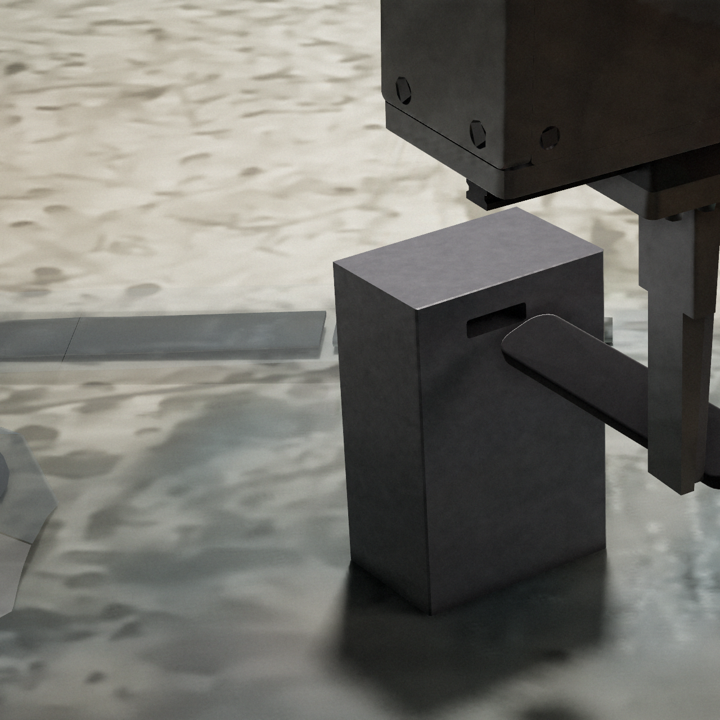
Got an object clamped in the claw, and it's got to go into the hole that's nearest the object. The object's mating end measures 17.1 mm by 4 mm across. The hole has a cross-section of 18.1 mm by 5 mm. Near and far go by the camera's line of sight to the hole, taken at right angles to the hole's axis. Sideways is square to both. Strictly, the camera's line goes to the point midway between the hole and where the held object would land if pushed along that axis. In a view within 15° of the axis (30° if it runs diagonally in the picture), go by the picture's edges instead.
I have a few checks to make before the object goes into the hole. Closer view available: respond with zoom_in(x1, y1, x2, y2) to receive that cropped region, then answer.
zoom_in(430, 260, 680, 510)
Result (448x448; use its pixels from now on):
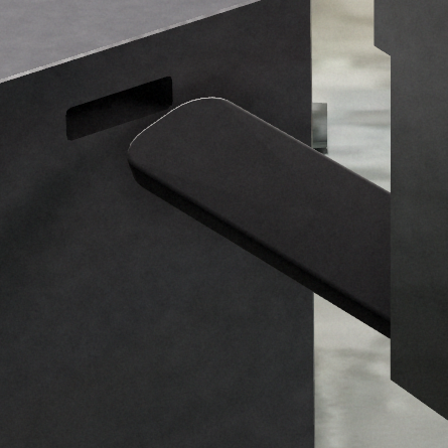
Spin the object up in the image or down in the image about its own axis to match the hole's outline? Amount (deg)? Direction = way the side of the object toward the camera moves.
Up, 19°
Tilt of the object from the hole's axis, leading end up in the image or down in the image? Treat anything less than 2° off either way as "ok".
ok
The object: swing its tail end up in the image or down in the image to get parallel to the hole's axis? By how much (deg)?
Up, 1°
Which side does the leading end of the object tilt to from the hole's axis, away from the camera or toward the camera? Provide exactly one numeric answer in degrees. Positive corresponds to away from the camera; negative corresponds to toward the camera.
1
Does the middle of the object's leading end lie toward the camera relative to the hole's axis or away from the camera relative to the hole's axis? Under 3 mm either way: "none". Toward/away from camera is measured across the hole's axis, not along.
none
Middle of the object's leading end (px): (161, 129)
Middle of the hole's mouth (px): (119, 108)
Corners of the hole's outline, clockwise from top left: (65, 109), (172, 74), (172, 107), (66, 142)
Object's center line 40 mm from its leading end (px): (337, 234)
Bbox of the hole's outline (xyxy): [65, 74, 172, 142]
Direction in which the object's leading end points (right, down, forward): [-0.52, -0.35, 0.78]
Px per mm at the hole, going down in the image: 7.2
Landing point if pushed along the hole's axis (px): (119, 106)
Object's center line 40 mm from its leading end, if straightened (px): (344, 231)
